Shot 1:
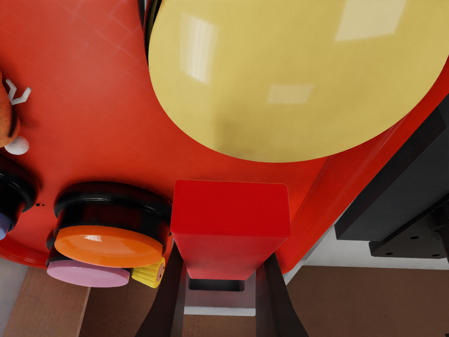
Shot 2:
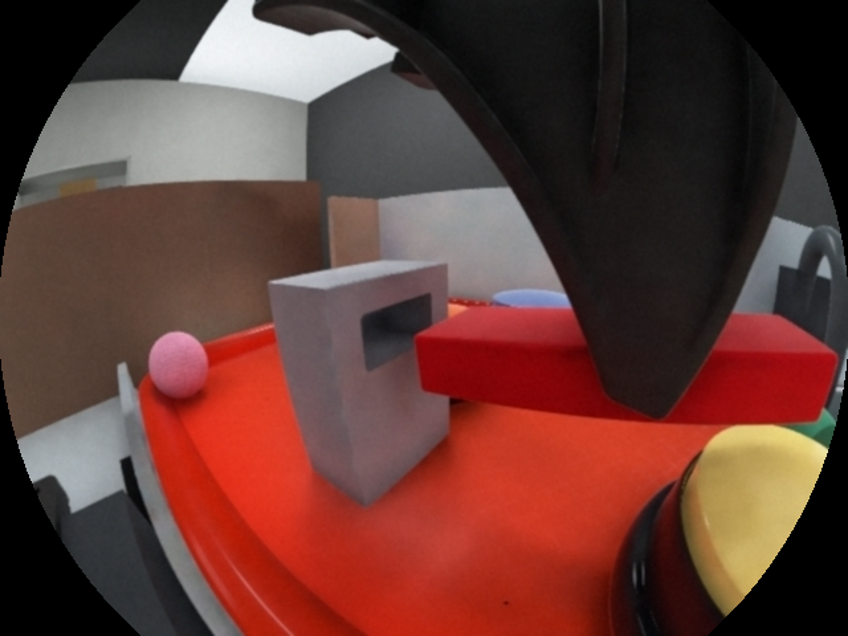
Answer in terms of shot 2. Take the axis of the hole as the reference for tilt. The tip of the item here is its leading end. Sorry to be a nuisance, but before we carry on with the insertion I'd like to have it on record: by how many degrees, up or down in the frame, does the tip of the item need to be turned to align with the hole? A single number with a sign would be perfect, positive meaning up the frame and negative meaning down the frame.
+6°
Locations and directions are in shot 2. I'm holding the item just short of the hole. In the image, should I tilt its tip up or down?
Up
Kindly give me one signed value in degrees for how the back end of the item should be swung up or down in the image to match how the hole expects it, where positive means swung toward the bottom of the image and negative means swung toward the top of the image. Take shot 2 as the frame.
+6°
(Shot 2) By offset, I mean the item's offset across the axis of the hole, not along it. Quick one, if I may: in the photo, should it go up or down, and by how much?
Up, 1.5 mm
